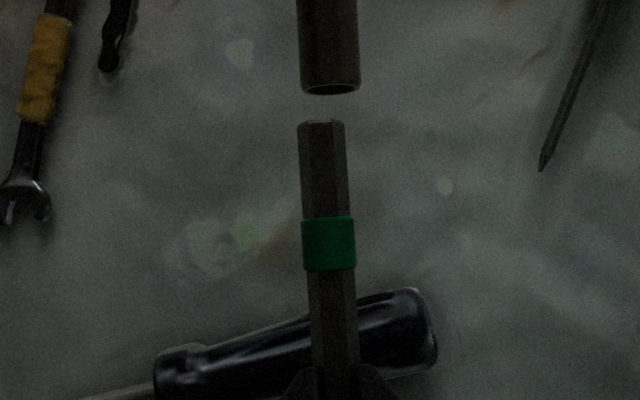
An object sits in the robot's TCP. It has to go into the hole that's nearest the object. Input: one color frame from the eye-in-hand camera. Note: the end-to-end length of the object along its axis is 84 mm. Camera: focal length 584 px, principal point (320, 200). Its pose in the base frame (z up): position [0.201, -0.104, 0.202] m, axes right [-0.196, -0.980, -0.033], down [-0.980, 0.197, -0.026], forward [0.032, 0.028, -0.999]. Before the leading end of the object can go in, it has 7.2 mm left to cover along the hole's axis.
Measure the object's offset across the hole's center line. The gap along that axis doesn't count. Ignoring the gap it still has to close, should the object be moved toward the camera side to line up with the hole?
No

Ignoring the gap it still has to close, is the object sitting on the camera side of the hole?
Yes

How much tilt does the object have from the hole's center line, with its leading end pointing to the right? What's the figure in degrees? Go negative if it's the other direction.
-1

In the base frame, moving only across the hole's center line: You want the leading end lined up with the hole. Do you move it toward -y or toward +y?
-y

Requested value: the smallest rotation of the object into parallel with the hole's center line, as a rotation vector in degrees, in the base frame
[0, -1, -1]

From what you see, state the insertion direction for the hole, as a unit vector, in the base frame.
[0.99, -0.14, 0.02]
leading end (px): (320, 122)
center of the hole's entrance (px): (331, 89)
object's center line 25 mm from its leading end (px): (329, 251)
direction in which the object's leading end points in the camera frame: [-0.07, -1.00, 0.03]
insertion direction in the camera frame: [-0.05, -1.00, 0.01]
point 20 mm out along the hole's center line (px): (336, 188)
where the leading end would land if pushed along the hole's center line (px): (318, 85)
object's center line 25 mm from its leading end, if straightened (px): (327, 251)
